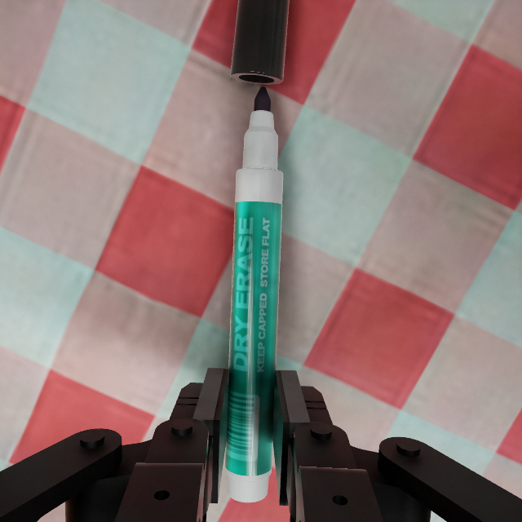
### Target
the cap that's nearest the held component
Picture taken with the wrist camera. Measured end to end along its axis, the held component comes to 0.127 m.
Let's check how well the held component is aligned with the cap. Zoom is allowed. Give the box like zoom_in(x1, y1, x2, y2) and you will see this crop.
zoom_in(220, 60, 330, 170)
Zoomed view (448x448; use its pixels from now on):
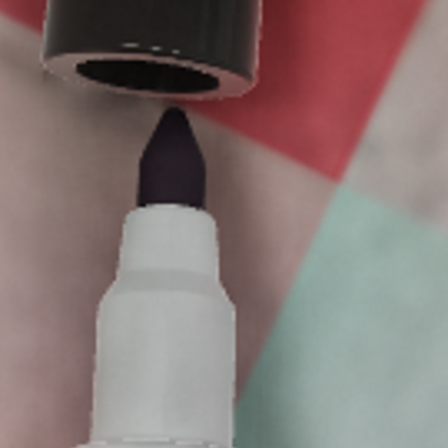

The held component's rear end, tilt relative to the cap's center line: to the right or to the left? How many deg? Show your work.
Leading end at (174, 109)
20 mm back along its center line: (164, 374)
If it were straight, that would be at (148, 378)
The difference has a component of 15.1 px to the right
At about 12.94 px/mm, that's 15.1 / 12.94 = 1.2 mm
Its rear end leans asin(1.2 / 20) = 3° that way, so its leading end points to the left
So: 3 degrees right

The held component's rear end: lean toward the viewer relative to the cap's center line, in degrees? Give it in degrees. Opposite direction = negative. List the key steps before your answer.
If it were straight, the held component would be seen about 80° from end-on
It's seen about 71° from end-on
Its rear end leans 80 - 71 = 9° toward the viewer, so its leading end points away from the viewer
So: +9
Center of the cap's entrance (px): (147, 76)
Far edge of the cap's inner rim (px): (147, 90)
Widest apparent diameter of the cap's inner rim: 143 px
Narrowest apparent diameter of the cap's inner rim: 29 px
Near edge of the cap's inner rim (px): (148, 61)
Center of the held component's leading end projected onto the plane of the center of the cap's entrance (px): (177, 79)
